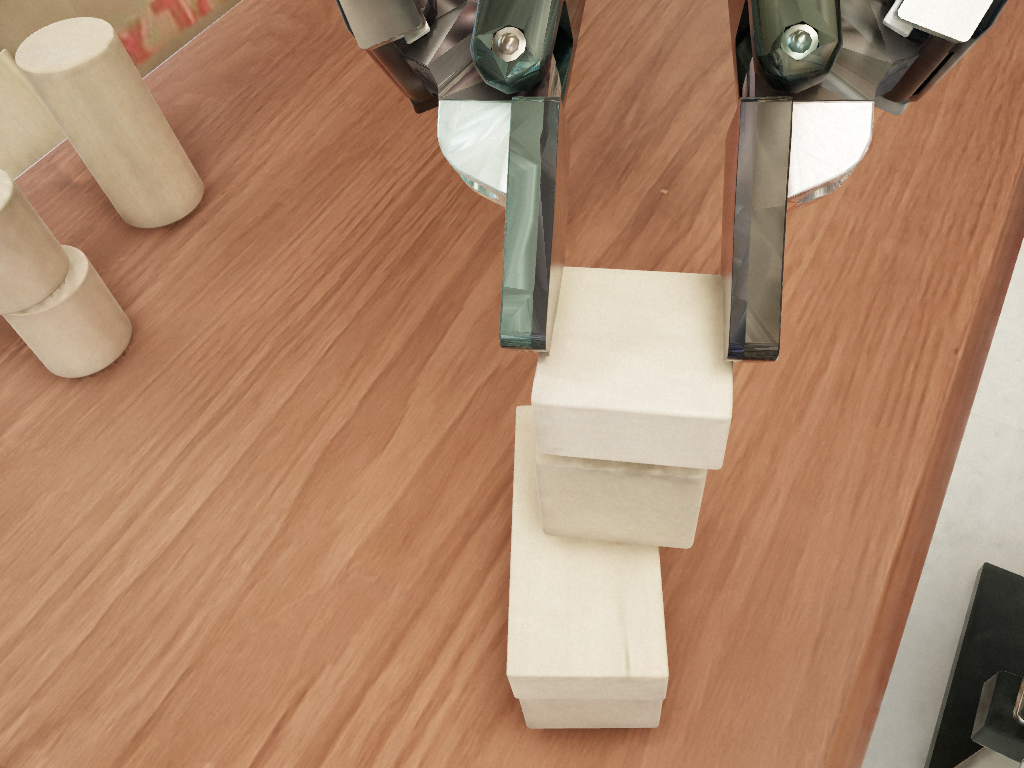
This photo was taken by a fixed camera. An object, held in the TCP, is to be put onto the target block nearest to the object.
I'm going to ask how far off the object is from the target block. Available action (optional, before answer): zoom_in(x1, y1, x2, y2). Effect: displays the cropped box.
zoom_in(540, 250, 850, 560)
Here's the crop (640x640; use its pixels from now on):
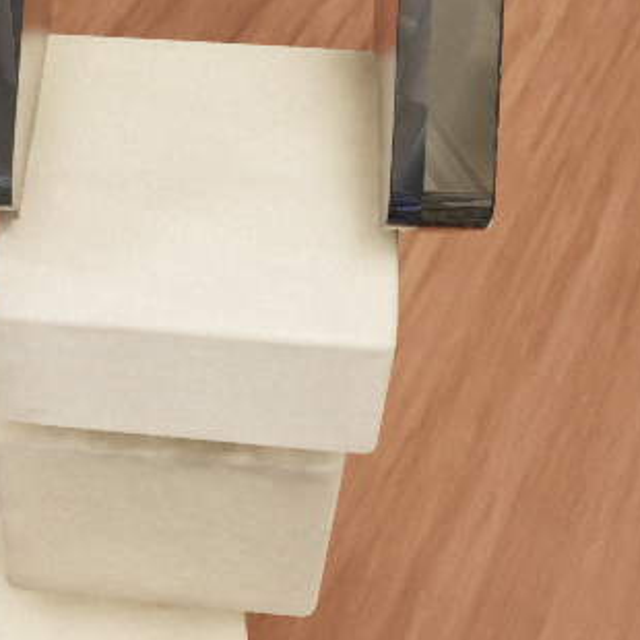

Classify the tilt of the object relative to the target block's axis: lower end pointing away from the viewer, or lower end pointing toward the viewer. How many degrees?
1° toward

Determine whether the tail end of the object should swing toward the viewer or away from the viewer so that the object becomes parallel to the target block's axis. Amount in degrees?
1° toward

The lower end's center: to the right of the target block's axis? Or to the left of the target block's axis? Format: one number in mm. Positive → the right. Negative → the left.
2

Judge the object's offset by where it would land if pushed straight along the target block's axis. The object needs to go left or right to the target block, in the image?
Left

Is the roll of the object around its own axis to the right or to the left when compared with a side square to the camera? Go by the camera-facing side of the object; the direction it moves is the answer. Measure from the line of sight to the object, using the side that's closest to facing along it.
Left

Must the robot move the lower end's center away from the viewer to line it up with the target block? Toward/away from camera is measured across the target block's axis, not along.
Yes

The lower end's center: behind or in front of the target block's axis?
In front

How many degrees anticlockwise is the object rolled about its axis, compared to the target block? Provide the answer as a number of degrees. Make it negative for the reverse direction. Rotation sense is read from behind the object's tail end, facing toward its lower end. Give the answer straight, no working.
-1

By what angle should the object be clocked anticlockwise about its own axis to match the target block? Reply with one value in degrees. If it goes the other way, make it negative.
1

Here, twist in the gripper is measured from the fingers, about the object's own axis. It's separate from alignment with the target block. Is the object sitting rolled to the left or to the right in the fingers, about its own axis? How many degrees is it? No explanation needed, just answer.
2° left

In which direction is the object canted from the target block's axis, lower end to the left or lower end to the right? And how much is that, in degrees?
0°

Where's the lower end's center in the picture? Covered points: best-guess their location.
[195, 292]

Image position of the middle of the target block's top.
[175, 300]

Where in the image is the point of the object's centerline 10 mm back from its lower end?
[197, 215]

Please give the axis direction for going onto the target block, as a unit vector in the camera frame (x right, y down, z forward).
[0.10, 0.60, 0.80]

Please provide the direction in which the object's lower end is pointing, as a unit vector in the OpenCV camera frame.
[0.09, 0.61, 0.79]

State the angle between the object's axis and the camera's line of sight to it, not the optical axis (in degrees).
37

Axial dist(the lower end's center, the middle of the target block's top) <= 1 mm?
No

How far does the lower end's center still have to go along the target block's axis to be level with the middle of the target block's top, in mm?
6 mm

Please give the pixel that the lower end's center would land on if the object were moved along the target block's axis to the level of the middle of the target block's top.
[194, 333]
